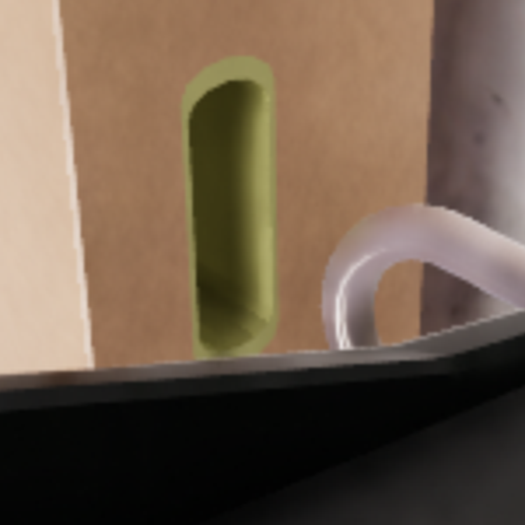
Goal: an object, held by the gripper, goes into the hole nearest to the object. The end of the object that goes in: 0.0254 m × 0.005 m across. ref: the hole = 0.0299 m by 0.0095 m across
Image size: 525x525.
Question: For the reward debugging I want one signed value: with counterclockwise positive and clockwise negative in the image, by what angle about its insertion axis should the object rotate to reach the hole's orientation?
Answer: 2°
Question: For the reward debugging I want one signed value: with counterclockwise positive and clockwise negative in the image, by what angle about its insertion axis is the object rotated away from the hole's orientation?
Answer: -2°
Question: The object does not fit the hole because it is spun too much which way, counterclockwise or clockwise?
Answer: clockwise
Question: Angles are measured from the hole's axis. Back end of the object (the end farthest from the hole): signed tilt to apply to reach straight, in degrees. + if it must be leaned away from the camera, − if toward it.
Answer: -15°
